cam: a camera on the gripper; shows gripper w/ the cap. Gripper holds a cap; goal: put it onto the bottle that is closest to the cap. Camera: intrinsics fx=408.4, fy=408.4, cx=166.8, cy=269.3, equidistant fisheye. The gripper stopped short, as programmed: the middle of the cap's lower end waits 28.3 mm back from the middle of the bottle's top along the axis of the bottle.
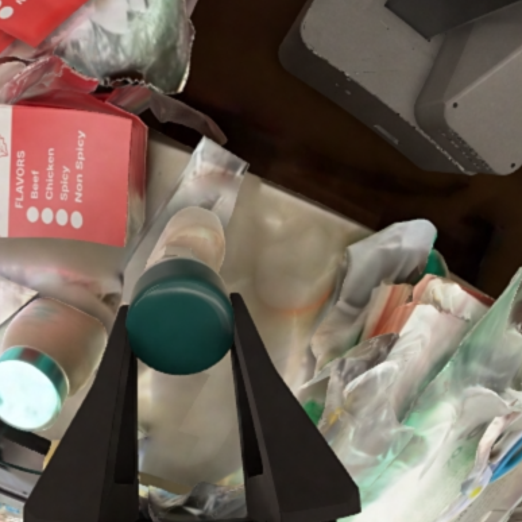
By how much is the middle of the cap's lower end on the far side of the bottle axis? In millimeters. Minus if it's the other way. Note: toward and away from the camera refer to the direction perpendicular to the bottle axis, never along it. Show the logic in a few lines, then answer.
Leading end at (179,302), bottle at (174,287)
Gap along the axis ≈ 28.3 mm
Pushed straight on, it lands at (180,280)
Its miss has a component of 6.9 px toward the camera
Scale that way ≈ 2.22 px/mm
Offset = 6.9 / 2.22 = 3.1 mm
=> -3.1
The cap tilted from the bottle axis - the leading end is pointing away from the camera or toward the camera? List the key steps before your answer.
If it were straight, the cap would be seen about 20° from end-on
It's seen about 25° from end-on
Its back end leans 25 - 20 = 5° away from the camera, so its leading end points toward the camera
=> toward
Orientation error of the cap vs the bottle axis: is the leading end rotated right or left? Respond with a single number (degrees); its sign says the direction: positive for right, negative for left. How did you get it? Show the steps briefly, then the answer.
Leading end at (179,302)
20 mm back along its center line: (181,329)
If it were straight, that would be at (179,323)
The difference has a component of 2.3 px right
At about 3.15 px/mm, that's 2.3 / 3.15 = 0.7 mm
Its back end leans asin(0.7 / 20) = 2° that way, so its leading end points left
=> -2
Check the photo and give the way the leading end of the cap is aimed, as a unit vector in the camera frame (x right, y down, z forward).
[0.00, -0.35, 0.94]
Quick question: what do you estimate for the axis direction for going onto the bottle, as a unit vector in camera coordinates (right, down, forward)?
[0.04, -0.26, 0.97]
